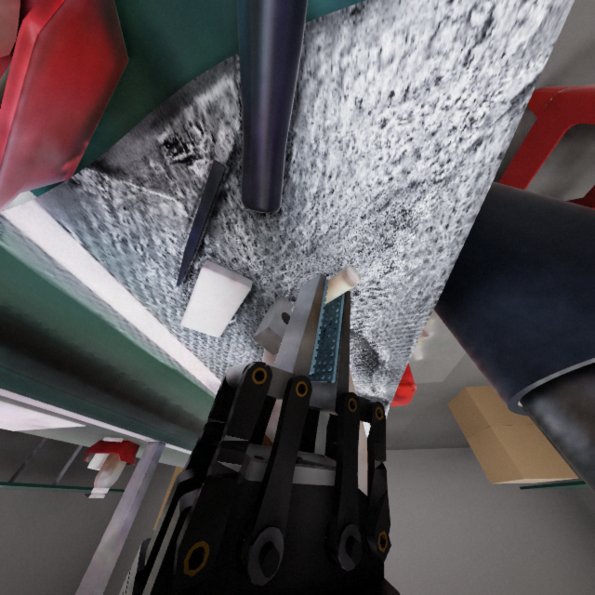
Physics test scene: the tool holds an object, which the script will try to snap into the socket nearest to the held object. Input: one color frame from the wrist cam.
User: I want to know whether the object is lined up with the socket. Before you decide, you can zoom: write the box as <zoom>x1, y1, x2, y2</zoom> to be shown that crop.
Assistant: <zoom>240, 280, 340, 380</zoom>
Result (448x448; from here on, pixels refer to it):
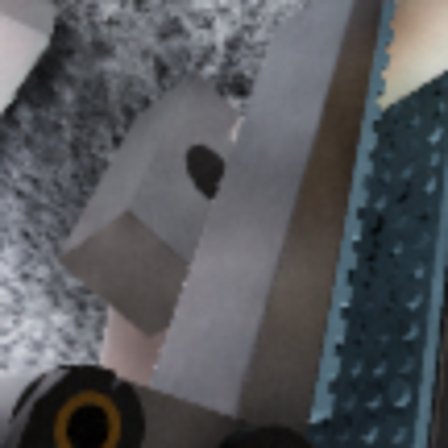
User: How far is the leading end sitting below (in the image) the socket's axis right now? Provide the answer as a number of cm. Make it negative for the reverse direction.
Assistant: 0.10
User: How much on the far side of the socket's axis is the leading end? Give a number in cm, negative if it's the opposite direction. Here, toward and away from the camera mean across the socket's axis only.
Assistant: -1.11
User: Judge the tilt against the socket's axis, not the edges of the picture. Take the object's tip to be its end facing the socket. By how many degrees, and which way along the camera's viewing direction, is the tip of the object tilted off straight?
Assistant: 16.1° away from the camera
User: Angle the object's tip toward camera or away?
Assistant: toward
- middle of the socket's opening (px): (210, 173)
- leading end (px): (256, 148)
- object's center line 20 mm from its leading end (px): (322, 103)
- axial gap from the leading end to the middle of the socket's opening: 1.93 cm
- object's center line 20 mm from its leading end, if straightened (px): (336, 93)
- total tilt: 16.1°
